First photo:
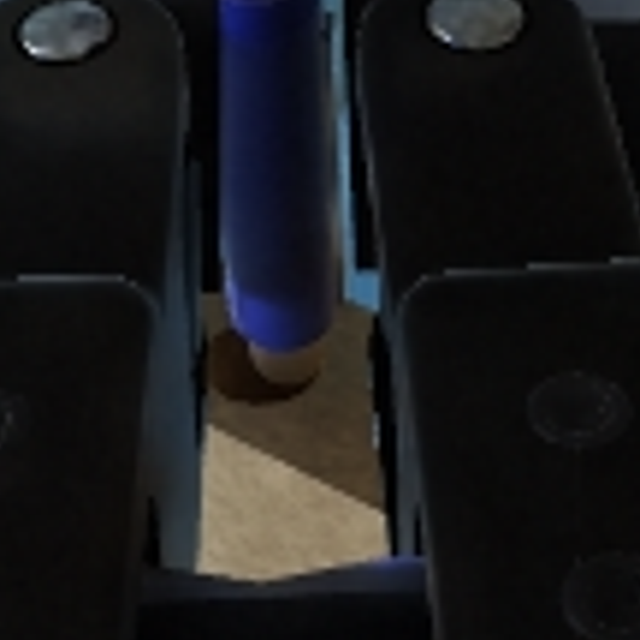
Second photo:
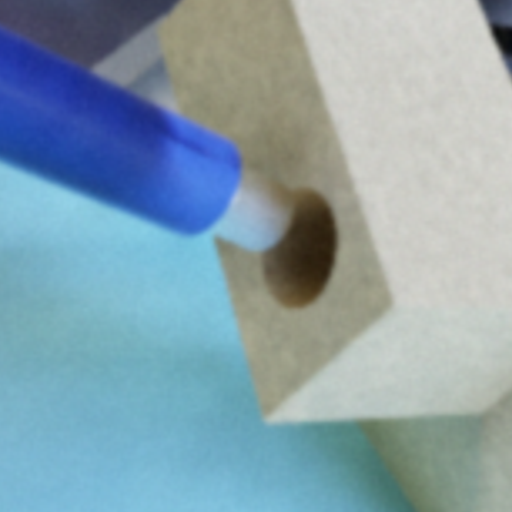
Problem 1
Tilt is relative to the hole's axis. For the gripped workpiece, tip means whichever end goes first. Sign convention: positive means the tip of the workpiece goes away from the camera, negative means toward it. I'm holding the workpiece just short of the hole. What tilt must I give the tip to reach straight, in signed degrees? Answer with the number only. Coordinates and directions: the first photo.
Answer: -16

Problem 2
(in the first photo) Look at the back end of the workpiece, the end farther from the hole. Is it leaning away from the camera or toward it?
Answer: Toward it

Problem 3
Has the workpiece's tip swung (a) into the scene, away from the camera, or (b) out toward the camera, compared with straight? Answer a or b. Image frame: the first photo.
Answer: a

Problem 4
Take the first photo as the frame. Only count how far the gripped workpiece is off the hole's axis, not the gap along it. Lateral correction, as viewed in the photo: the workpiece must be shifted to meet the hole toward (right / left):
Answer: Left

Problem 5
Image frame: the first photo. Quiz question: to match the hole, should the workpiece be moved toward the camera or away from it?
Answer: Away from it

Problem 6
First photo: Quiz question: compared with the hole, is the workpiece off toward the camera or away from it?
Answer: Toward it

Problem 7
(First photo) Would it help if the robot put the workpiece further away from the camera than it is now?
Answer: Yes
